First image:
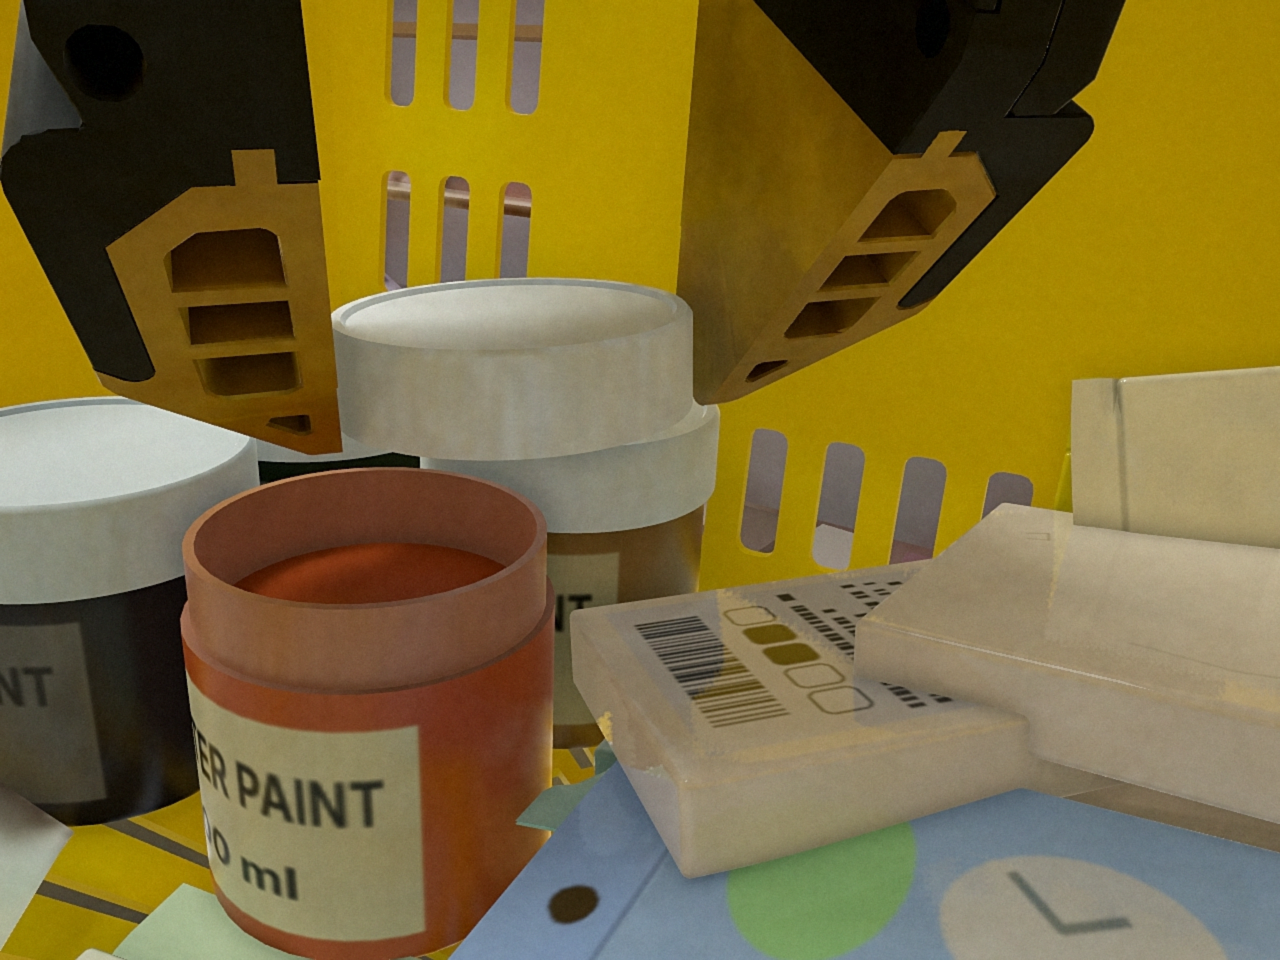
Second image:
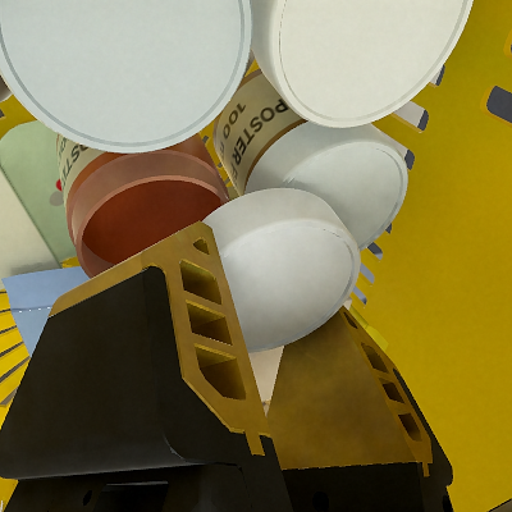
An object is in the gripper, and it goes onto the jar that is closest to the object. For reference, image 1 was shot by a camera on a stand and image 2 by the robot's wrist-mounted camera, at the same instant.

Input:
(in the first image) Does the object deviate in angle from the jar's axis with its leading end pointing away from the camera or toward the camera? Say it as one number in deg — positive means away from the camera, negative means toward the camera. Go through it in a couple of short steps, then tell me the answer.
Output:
If it were straight, the object would be seen about 73° from end-on
It's seen about 74° from end-on
Its tail end leans 74 - 73 = 1° away from the camera, so its leading end points toward the camera
Answer: -1

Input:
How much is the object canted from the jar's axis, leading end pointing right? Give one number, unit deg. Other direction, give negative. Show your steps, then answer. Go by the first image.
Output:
Leading end at (516, 404)
10 mm back along its center line: (512, 341)
If it were straight, that would be at (516, 341)
The difference has a component of 3.6 px left
At about 6.64 px/mm, that's 3.6 / 6.64 = 0.5 mm
Its tail end leans asin(0.5 / 10) = 3° that way, so its leading end points right
Answer: +3

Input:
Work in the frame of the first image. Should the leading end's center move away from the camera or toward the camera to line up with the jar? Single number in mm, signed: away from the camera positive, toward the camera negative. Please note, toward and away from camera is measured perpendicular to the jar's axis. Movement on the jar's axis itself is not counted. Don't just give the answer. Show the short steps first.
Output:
The first image: leading end at (516, 404), jar at (371, 527)
The second image: leading end at (260, 261), jar at (161, 242)
Let g be the gap along the axis, d the offset away from the first image's camera, and s the offset to the right in the first image
s ≈ 21.2 mm
In the first image it looks 17.7 mm out along the axis: 0.92 g + 0.39 d - 0.03 s = 17.7
In the second image it looks 27.5 mm across the axis (right is positive): 0.88 d + 0.48 s = 27.5
Solving: g = 11.6 mm, d = 19.7 mm
Answer: -19.7

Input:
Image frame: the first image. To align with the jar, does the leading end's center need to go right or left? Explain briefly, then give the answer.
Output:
Leading end at (516, 404), jar at (371, 527)
Gap along the axis ≈ 11.5 mm
Pushed straight on, it lands at (516, 474)
Its miss has a component of 145.6 px right
Scale that way ≈ 6.86 px/mm
Offset = 145.6 / 6.86 = 21.2 mm
Answer: Left
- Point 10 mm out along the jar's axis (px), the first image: (367, 459)
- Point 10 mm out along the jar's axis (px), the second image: (168, 265)
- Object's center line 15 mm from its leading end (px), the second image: (278, 294)
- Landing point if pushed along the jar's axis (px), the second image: (248, 237)
